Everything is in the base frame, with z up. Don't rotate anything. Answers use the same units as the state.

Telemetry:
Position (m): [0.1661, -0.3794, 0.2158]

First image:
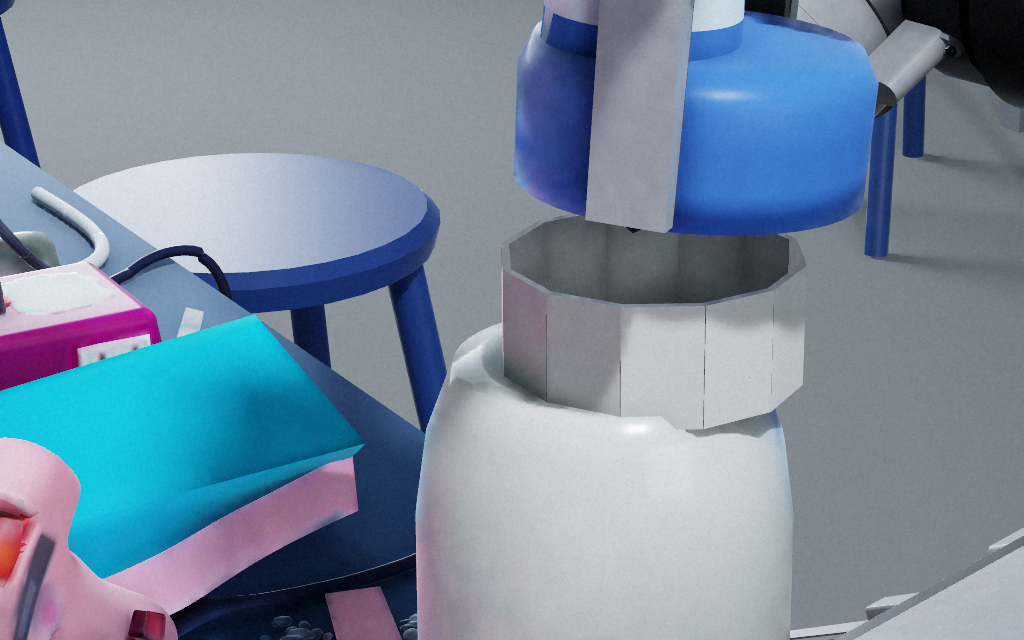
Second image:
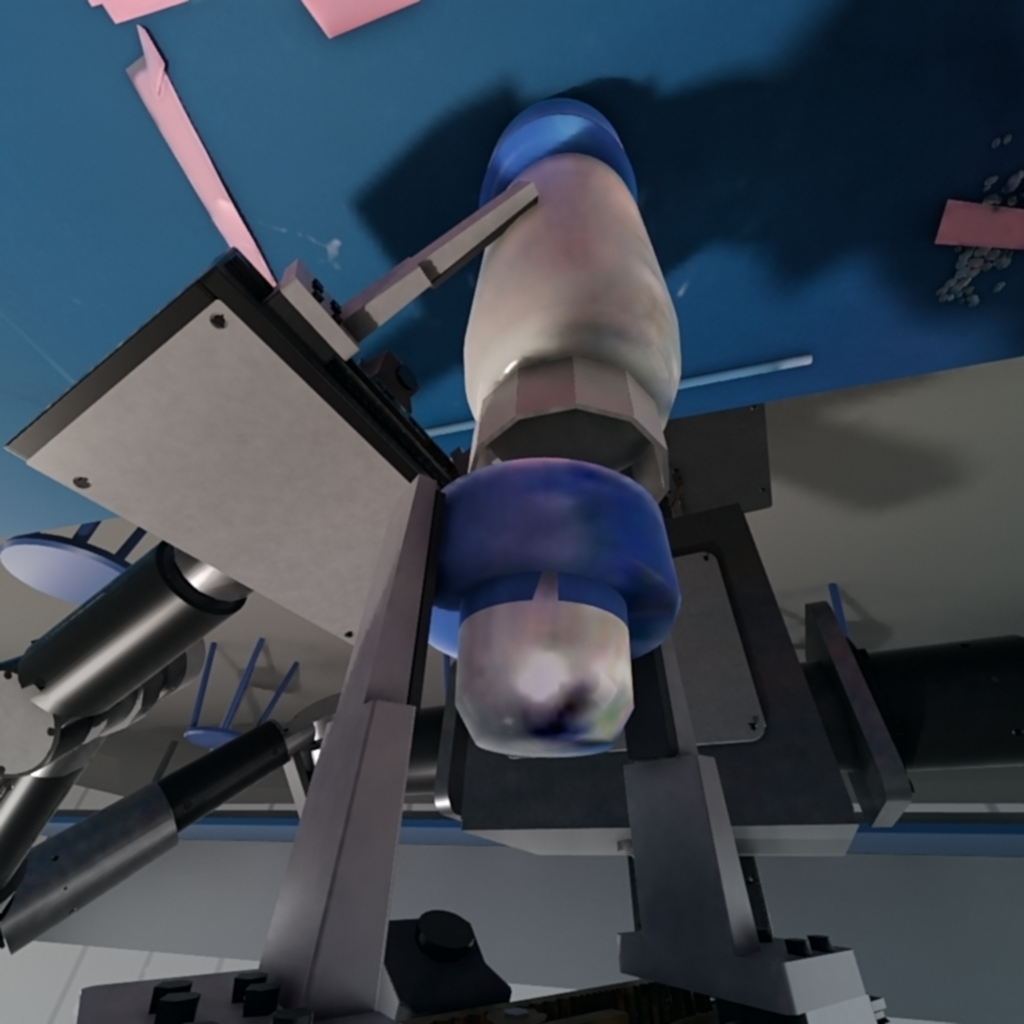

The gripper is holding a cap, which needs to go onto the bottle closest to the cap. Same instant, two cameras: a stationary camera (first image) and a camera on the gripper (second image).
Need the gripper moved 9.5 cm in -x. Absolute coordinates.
[0.0711, -0.3794, 0.2158]
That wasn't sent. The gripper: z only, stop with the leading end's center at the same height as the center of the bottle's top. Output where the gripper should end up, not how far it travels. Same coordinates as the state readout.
[0.1661, -0.3794, 0.2012]
